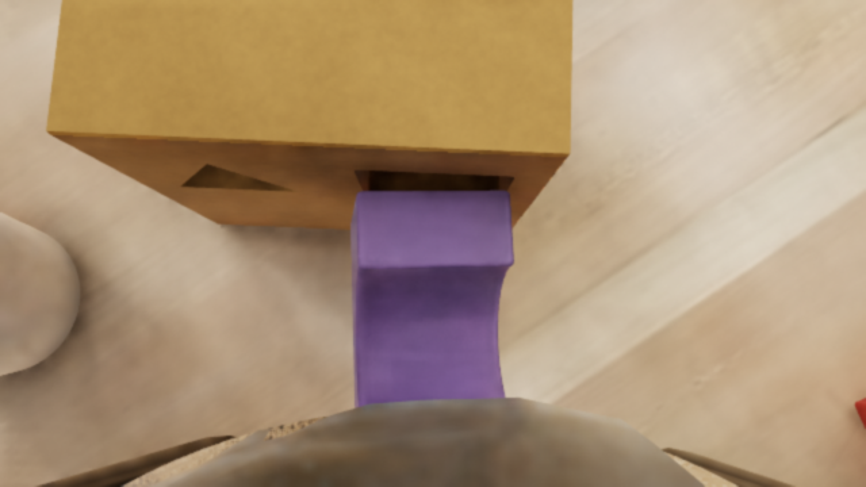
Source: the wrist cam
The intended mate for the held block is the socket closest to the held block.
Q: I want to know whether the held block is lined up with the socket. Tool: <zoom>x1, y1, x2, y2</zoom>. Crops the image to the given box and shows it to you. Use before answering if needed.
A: <zoom>240, 130, 580, 470</zoom>
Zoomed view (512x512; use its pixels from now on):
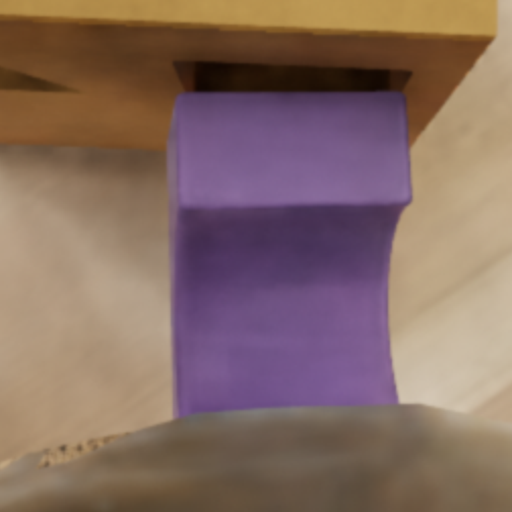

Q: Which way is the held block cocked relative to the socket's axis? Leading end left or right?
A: Left

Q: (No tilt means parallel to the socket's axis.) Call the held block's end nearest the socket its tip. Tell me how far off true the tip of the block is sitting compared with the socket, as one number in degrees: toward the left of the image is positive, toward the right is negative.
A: 4.8°

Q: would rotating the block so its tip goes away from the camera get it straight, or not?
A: no

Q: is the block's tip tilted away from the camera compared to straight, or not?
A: yes

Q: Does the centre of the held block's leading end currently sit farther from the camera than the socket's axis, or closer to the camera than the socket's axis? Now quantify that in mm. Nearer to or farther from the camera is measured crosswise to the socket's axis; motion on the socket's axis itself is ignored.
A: 2 mm closer

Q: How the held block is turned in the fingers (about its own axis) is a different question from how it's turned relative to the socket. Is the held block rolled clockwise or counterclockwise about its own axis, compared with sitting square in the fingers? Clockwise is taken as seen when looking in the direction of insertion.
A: Clockwise

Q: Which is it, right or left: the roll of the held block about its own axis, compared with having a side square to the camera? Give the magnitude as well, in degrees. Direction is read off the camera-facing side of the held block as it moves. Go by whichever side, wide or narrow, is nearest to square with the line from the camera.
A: 8.5° right

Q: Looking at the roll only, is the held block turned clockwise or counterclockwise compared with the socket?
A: Clockwise
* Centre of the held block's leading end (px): (276, 115)
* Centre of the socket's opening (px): (291, 91)
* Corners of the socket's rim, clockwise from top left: (170, 60), (413, 70), (388, 117), (192, 108)
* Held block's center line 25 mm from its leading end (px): (282, 256)
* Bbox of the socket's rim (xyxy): [170, 60, 413, 117]
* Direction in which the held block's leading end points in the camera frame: [-0.04, -0.99, 0.16]
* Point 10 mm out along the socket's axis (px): (288, 146)
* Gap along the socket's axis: 5 mm
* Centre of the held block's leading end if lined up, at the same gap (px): (290, 119)
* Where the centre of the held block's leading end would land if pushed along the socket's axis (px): (278, 88)
